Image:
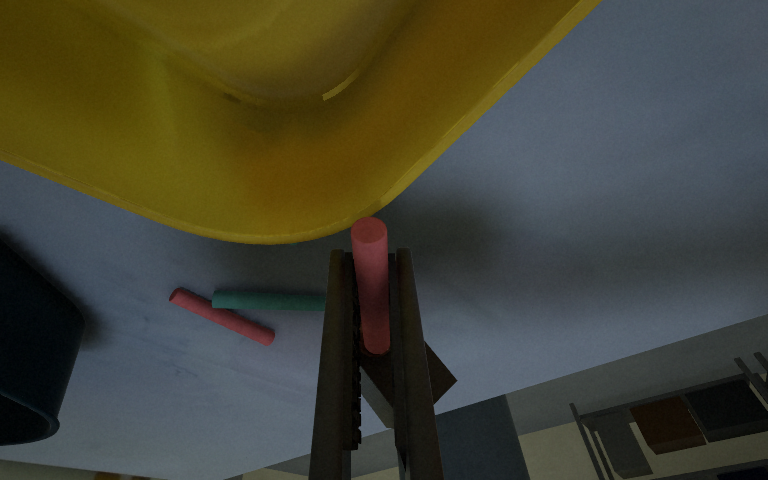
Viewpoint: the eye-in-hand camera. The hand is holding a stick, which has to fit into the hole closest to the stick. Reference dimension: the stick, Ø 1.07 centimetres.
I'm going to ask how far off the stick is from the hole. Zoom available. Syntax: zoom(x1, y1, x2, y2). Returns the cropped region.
zoom(330, 290, 430, 390)
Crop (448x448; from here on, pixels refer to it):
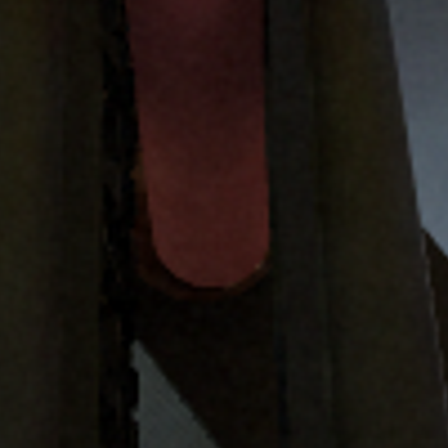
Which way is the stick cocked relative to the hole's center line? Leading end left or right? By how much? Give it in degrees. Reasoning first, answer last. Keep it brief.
Leading end at [212, 230]
30 mm back along its center line: [200, 80]
If it were straight, that would be at [277, 154]
The difference has a component of 74.7 px left
At about 13.03 px/mm, that's 74.7 / 13.03 = 5.7 mm
Its tail end leans asin(5.7 / 30) = 11° that way, so its leading end points right
Answer: right, 11 degrees
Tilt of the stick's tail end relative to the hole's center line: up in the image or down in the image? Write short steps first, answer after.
Leading end at [212, 230]
30 mm back along its center line: [200, 80]
If it were straight, that would be at [277, 154]
The difference has a component of 73.6 px up in the image
At about 13.08 px/mm, that's 73.6 / 13.08 = 5.6 mm
Its tail end leans asin(5.6 / 30) = 11° that way, so its leading end points down in the image
Answer: up
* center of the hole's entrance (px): [200, 207]
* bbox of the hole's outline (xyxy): [119, 126, 281, 292]
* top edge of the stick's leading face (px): [212, 174]
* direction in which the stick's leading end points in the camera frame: [0.01, 0.60, 0.80]
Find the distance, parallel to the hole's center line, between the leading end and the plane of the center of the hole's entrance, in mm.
Can't tell exactly from nearly end-on: about 0 to 8 mm. A side view would help.
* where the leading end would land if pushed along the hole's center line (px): [206, 236]
